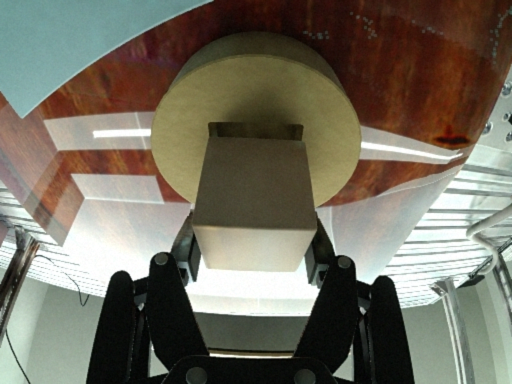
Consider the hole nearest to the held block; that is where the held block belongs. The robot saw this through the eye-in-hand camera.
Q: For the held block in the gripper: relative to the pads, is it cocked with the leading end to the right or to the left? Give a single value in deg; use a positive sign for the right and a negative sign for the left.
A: 0.4
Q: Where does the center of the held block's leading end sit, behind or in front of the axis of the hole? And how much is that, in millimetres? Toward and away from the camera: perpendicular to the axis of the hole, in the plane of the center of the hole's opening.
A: 3.4 mm behind
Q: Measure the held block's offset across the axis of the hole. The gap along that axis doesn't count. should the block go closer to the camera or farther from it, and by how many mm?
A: closer to the camera, 3.4 mm
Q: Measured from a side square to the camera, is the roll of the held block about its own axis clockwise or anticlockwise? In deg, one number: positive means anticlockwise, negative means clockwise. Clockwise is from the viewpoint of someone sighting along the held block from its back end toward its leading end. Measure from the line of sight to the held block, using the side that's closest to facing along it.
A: -1.3
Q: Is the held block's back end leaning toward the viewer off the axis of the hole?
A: No
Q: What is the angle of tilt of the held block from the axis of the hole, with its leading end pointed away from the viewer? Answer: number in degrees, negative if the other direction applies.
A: -4.3
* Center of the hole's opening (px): (255, 158)
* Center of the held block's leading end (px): (255, 169)
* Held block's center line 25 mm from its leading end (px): (254, 201)
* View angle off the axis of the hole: 41.4°
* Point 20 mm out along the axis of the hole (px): (254, 180)
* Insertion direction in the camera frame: [0.03, -0.75, 0.66]
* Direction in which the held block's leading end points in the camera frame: [0.02, -0.80, 0.60]
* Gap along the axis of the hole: 7.0 mm
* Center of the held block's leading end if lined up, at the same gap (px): (254, 166)
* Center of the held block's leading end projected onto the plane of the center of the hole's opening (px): (255, 162)
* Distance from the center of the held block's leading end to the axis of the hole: 3.4 mm
